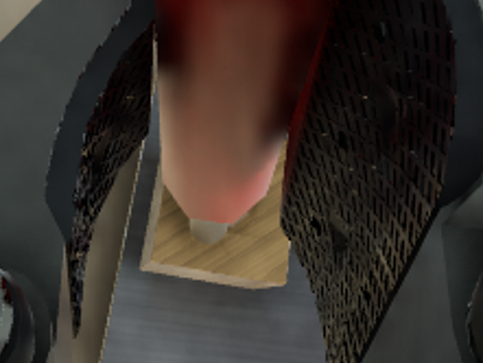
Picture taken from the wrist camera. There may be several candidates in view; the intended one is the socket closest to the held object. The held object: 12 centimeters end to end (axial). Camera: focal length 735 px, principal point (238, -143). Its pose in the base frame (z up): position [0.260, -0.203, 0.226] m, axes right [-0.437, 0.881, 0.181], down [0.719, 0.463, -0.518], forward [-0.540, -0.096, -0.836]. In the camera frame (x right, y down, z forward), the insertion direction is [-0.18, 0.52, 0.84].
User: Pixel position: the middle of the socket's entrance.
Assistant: (228, 198)
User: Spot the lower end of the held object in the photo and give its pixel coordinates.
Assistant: (208, 223)
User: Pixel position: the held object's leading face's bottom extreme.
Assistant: (208, 244)
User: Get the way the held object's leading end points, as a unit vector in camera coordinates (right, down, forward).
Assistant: [-0.07, 0.63, 0.77]
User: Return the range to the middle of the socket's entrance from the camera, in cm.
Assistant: 18.3 cm
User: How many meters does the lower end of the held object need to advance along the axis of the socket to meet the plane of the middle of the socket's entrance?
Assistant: Can't tell exactly from nearly end-on: probably 0.000 to 0.011 m. A look from the side would settle it.
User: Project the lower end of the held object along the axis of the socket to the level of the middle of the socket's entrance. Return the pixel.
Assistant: (207, 224)
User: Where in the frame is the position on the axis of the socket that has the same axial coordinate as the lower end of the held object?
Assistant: (230, 197)
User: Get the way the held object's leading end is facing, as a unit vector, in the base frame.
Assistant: [0.06, 0.16, -0.99]
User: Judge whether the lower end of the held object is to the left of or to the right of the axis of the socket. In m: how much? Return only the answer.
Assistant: Left, 0.005 m
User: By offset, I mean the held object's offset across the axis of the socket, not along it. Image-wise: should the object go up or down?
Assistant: Up
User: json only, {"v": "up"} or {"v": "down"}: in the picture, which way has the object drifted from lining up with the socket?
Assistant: {"v": "down"}
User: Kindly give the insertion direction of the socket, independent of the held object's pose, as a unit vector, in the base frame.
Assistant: [0.00, 0.00, -1.00]
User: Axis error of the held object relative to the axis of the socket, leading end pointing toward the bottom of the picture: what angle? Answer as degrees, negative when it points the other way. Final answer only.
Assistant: 7
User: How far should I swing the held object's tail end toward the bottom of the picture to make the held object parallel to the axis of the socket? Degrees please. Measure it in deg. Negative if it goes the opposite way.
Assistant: 7
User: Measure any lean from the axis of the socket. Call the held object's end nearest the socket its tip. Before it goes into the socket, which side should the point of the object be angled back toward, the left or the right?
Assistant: It should be angled back toward the left.
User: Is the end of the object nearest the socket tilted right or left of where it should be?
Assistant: right
